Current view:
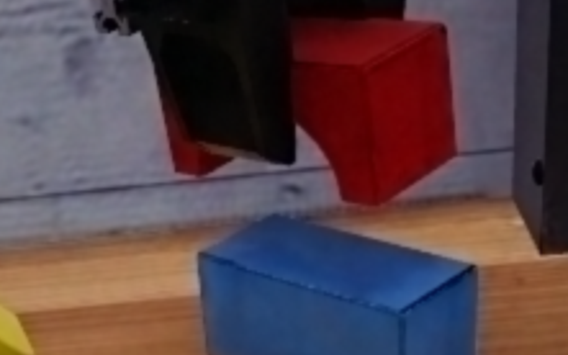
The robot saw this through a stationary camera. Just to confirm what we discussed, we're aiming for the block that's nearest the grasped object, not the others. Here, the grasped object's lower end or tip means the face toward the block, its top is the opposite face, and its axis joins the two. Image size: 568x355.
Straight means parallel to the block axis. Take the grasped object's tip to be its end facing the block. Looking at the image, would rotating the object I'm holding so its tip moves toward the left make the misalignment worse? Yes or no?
No

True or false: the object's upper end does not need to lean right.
false

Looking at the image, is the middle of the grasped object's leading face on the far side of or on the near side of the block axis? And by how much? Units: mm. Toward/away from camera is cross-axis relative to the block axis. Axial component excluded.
8.5 mm to the far side

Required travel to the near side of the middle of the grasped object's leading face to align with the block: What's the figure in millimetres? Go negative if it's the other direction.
8.5

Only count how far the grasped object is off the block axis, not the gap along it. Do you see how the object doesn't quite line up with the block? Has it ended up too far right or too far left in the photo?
It's ended up too far left.

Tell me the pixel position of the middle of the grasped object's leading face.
(310, 164)

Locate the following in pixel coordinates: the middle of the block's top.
(332, 257)

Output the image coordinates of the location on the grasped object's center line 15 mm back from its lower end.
(301, 100)

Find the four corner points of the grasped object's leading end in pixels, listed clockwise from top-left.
(172, 173), (253, 128), (460, 155), (379, 208)

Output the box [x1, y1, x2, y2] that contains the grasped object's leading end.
[172, 128, 460, 208]

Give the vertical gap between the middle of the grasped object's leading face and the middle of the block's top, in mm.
19.4

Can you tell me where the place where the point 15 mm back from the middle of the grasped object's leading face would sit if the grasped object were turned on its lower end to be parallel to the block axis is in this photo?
(306, 99)

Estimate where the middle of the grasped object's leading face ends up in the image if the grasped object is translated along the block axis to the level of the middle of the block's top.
(315, 243)
